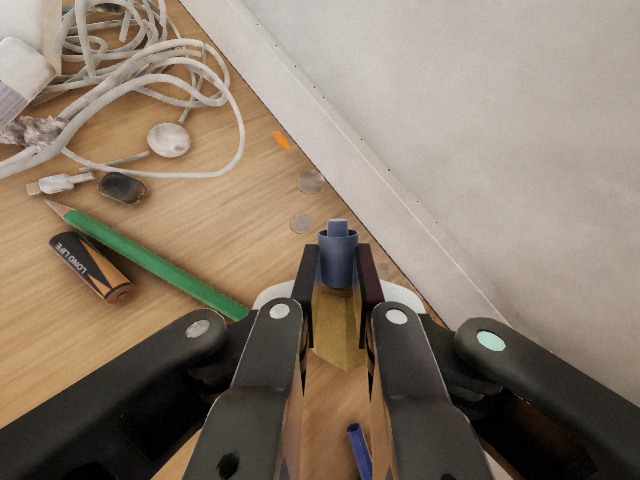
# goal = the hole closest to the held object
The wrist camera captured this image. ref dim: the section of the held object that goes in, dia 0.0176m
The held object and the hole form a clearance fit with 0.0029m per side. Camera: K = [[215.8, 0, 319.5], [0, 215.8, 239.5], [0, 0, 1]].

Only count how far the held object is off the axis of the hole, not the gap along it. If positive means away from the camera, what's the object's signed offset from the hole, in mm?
-15.3 mm
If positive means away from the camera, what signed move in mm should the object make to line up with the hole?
+15.3 mm
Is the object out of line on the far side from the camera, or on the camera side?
On the camera side, 15.3 mm.
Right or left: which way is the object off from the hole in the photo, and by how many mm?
Left, 3.8 mm
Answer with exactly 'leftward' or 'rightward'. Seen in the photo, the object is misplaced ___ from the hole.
leftward
